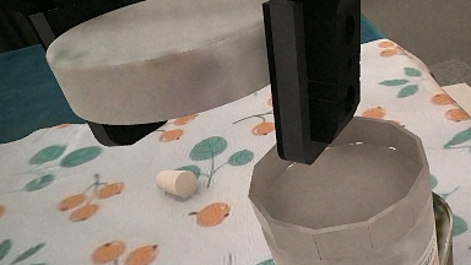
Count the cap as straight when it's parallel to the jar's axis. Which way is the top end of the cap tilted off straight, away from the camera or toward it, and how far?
Away from the camera, 3 degrees

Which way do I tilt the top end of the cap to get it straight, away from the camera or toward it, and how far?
Toward the camera, 3 degrees

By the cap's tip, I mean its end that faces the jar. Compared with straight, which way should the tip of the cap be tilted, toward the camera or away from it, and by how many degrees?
Away from the camera, 3°

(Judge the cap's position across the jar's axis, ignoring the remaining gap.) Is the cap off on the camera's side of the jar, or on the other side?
the other side

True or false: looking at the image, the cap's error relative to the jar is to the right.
False

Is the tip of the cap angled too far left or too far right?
Too far left
